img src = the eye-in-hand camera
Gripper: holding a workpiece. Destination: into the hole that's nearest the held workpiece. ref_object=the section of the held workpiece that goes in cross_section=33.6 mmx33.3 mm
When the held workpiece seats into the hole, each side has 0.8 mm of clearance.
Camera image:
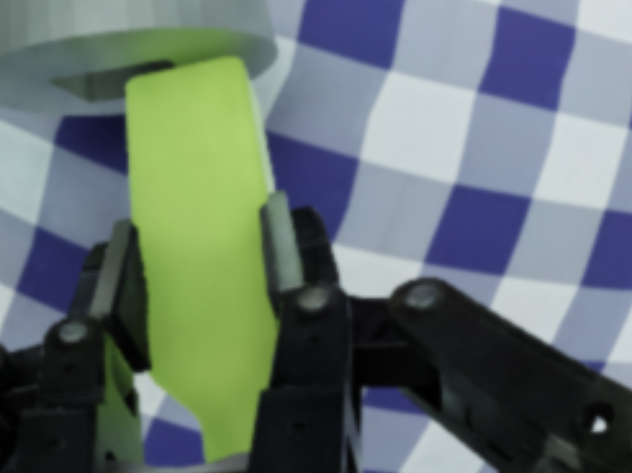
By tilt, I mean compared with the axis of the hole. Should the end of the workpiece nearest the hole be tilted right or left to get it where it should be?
left

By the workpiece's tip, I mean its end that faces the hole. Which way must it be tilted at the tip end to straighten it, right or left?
left

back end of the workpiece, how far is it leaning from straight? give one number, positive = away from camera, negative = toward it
-15°

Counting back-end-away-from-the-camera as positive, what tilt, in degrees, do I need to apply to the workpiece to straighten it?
15 degrees

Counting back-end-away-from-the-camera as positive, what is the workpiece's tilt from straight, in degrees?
-15 degrees

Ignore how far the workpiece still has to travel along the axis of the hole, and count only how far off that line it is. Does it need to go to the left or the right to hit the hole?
left
